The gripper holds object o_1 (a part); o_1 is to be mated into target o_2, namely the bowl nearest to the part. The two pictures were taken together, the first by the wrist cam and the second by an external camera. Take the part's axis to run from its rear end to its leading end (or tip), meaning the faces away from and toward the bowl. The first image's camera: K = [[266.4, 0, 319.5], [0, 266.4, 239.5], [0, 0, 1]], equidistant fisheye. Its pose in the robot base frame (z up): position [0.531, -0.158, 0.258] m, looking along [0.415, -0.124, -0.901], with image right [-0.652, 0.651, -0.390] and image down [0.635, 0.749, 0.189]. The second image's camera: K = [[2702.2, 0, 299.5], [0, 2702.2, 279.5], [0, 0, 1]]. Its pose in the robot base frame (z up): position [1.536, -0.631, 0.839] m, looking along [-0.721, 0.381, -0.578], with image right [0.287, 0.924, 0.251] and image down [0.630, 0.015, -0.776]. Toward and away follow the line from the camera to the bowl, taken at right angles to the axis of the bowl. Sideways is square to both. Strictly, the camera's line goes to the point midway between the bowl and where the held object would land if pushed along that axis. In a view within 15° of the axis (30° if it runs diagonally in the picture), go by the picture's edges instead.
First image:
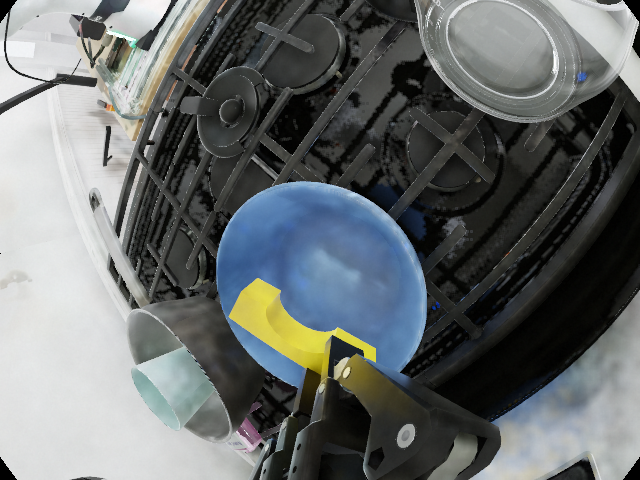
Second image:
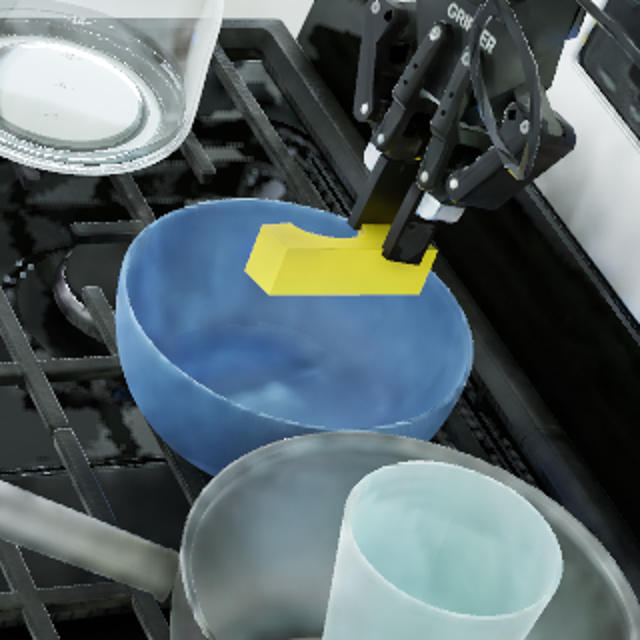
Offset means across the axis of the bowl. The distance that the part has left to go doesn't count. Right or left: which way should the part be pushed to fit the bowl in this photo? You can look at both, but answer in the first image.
It should be pushed to the left.
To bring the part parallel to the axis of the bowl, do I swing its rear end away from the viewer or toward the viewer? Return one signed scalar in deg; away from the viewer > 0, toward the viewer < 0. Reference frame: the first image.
8
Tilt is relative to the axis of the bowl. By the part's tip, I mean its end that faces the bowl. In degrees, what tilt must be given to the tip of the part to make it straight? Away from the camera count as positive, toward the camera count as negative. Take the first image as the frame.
-8°
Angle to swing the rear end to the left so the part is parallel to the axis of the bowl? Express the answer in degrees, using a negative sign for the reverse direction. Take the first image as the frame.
9
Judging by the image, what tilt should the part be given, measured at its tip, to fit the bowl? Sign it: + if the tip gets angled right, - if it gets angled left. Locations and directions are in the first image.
9°
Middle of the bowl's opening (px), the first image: (303,304)
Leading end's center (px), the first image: (309,326)
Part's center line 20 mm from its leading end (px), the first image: (301,342)
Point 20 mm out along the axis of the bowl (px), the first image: (289,316)
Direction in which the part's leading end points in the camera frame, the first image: [0.20, -0.19, 0.96]
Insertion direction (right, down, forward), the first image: [0.39, -0.19, 0.90]
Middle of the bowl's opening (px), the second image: (299,309)
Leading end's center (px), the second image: (331,281)
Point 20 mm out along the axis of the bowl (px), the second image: (310,276)
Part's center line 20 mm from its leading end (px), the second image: (346,244)
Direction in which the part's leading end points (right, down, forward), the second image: [-0.33, 0.85, 0.41]
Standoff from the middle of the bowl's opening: 15 mm
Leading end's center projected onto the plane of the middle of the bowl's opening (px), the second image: (323,306)
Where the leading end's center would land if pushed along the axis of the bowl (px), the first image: (317,316)
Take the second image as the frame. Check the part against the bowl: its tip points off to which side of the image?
Left
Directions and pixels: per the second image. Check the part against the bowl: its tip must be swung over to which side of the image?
Right
